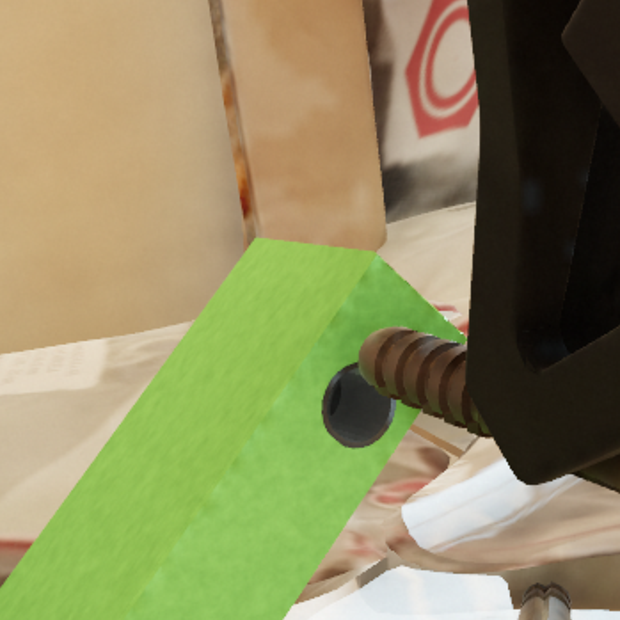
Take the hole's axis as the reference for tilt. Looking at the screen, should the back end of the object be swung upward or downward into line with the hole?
upward
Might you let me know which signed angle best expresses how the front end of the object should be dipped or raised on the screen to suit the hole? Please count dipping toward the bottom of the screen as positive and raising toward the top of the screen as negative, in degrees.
+4°
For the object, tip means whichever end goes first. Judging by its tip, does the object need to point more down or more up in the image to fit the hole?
down
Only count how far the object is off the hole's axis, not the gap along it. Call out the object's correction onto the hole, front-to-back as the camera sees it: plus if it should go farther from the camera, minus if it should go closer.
+7 mm
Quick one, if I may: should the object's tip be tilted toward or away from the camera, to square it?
Away
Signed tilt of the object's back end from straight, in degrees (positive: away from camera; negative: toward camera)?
+3°
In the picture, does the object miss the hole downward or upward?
It misses upward in the picture.
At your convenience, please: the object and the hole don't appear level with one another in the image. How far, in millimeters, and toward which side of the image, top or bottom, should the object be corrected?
Toward the bottom, 7 mm
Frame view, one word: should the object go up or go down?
down
